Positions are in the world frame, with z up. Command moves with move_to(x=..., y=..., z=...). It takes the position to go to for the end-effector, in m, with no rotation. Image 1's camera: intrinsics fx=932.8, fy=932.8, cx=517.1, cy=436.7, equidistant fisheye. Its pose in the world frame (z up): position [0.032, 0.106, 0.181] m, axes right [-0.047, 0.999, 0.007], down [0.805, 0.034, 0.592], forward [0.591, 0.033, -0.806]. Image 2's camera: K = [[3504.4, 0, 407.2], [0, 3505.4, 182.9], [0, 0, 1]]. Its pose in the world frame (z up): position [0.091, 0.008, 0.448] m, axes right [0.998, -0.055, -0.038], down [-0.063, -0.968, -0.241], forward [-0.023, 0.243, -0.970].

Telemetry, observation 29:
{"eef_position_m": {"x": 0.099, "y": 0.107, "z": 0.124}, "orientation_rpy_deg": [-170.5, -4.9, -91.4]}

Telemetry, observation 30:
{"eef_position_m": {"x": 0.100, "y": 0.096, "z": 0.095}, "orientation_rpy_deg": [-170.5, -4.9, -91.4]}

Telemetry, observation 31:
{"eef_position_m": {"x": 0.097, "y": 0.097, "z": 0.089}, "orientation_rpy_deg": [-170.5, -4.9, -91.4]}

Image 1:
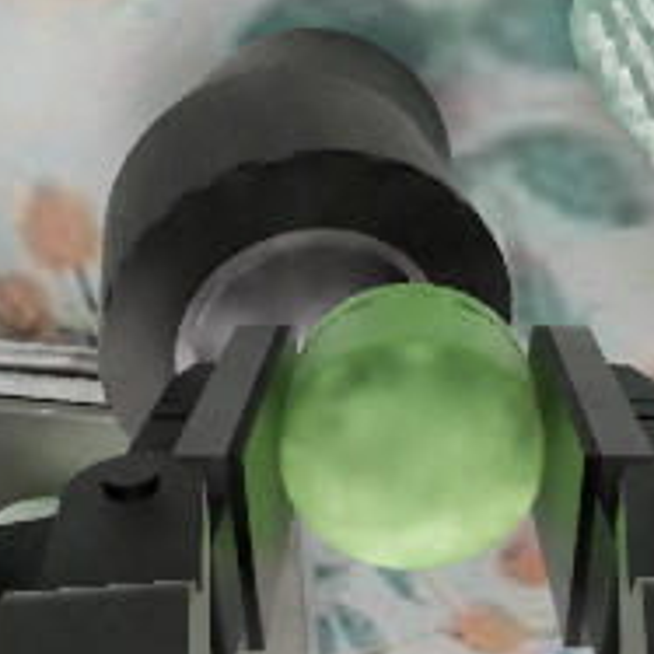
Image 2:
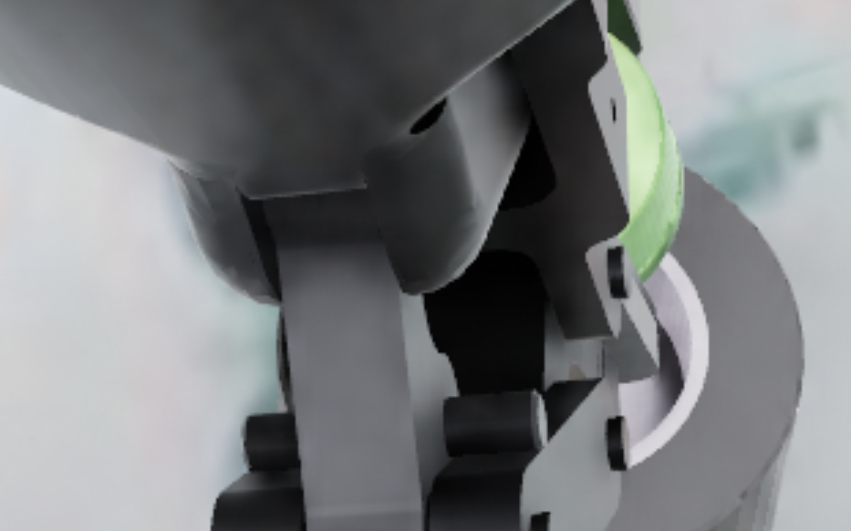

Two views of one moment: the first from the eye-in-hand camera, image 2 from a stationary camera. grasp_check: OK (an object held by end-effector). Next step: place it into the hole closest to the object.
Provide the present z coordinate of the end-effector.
0.089
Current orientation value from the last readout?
[-170.5, -4.9, -91.4]
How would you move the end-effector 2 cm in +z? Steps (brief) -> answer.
Now at {"x": 0.097, "y": 0.097, "z": 0.089}
Move by {"x": 0.000, "y": 0.000, "z": 0.020}
x: 0.097 + 0.000 = 0.097
y: 0.097 + 0.000 = 0.097
z: 0.089 + 0.020 = 0.109
Answer: move_to(x=0.097, y=0.097, z=0.109)
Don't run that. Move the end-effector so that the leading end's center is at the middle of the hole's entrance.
move_to(x=0.096, y=0.083, z=0.081)
